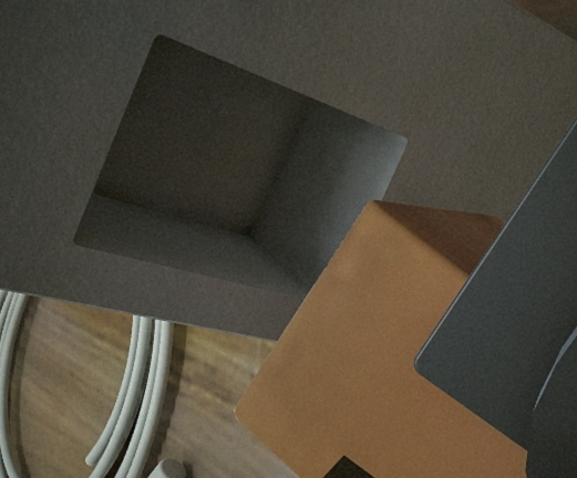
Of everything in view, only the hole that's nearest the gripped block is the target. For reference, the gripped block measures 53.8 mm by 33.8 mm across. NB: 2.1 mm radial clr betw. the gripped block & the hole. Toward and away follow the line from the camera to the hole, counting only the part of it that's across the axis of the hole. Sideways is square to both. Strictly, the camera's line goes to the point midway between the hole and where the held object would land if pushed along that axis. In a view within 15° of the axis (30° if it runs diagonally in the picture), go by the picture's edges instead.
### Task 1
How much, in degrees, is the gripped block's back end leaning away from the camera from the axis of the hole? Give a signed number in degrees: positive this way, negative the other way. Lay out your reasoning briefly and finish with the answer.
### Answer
If it were straight, the gripped block would be seen about 44° from end-on
It's seen about 72° from end-on
Its back end leans 72 - 44 = 28° away from the camera, so its leading end points toward the camera
=> 28
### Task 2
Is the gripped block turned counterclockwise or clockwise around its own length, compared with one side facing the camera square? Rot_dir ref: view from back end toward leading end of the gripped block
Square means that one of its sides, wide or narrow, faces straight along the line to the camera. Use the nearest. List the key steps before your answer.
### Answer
Across its leading end, its midline runs from x=322, y=385 to x=441, y=206
Square to the camera, that would run from x=309, y=386 to x=450, y=211
So it's rolled about 17° counterclockwise
=> counterclockwise
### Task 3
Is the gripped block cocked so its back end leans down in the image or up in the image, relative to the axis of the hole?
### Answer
down
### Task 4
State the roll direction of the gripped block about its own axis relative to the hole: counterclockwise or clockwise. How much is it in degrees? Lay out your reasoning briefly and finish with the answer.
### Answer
Across its leading end, its midline runs from x=322, y=385 to x=441, y=206
Matched to the hole, that would run from x=323, y=385 to x=441, y=205
So it's rolled about 1° clockwise
=> 1 degree clockwise
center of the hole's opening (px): x=256, y=186
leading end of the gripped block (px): x=380, y=298
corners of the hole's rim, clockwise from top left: x=156, y=32, x=409, y=138, x=334, y=305, x=71, y=244
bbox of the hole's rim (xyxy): [71, 32, 409, 305]
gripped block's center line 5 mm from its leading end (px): x=405, y=318
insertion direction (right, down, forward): [-0.57, -0.37, 0.73]
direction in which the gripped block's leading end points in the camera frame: [-0.75, -0.58, 0.32]
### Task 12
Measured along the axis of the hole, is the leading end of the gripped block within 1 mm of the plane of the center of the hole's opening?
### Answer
no
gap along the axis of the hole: 44.0 mm
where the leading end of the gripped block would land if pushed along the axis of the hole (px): x=248, y=200
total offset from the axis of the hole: 2.9 mm
